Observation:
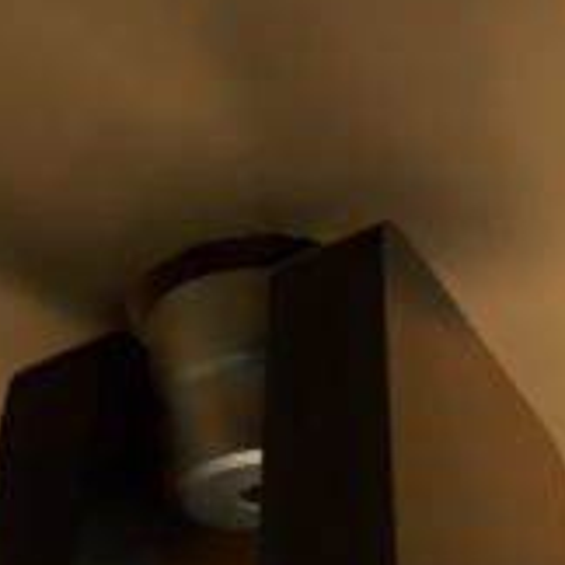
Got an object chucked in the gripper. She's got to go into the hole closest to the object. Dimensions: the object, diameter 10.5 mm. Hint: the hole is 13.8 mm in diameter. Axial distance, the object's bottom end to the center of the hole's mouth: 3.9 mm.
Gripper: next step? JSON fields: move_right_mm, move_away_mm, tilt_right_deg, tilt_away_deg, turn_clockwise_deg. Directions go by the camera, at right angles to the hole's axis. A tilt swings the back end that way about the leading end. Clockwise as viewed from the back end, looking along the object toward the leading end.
{"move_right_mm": 0.3, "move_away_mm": 5.0, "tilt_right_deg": 1, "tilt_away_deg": 1, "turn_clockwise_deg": 0}
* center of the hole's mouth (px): (243, 297)
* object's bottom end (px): (240, 314)
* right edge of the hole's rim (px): (358, 280)
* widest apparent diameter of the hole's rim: 232 px
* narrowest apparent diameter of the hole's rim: 115 px
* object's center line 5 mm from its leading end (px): (250, 394)
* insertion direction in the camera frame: [-0.11, -0.81, 0.58]
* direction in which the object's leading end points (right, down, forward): [-0.09, -0.80, 0.59]
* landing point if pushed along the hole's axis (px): (231, 254)
